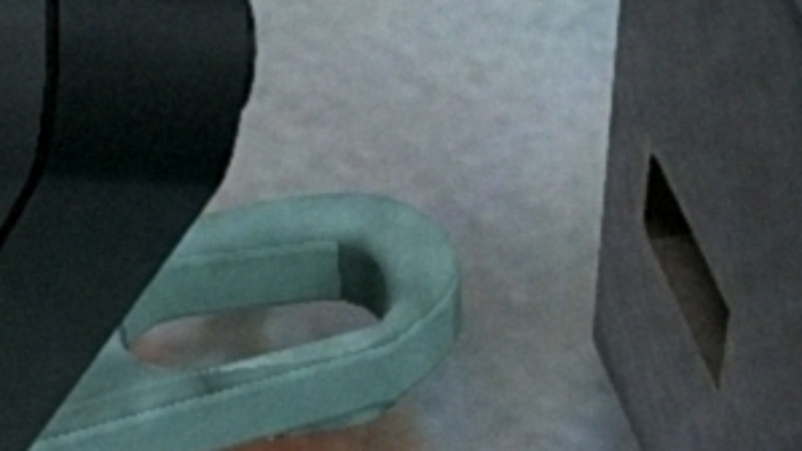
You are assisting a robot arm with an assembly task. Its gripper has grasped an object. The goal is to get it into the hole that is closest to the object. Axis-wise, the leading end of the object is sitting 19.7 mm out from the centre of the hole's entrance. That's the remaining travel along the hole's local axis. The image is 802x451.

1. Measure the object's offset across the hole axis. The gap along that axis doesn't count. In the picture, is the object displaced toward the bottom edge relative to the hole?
No
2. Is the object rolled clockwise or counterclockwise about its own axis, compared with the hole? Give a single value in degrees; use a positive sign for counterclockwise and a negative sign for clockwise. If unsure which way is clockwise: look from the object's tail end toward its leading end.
1
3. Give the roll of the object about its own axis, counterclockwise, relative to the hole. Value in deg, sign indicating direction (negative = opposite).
1
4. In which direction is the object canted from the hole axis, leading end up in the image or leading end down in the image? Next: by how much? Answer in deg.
up, 1°
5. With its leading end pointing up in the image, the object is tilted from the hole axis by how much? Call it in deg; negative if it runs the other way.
1
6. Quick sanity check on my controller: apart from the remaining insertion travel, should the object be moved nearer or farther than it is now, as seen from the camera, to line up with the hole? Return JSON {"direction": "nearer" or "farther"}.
{"direction": "farther"}
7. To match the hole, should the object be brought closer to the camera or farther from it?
Farther
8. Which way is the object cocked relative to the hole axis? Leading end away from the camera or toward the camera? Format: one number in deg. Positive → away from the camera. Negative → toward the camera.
-1
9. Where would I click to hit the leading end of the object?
(457, 273)
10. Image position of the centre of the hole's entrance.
(684, 266)
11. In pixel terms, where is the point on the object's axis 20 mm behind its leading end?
(208, 327)
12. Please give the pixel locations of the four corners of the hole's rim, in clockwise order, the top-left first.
(650, 143), (730, 310), (718, 392), (642, 226)
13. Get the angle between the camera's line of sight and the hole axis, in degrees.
73°
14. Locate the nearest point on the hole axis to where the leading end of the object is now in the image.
(455, 311)
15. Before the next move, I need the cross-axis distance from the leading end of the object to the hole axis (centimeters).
0.50 cm
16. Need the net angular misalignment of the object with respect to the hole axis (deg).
2°
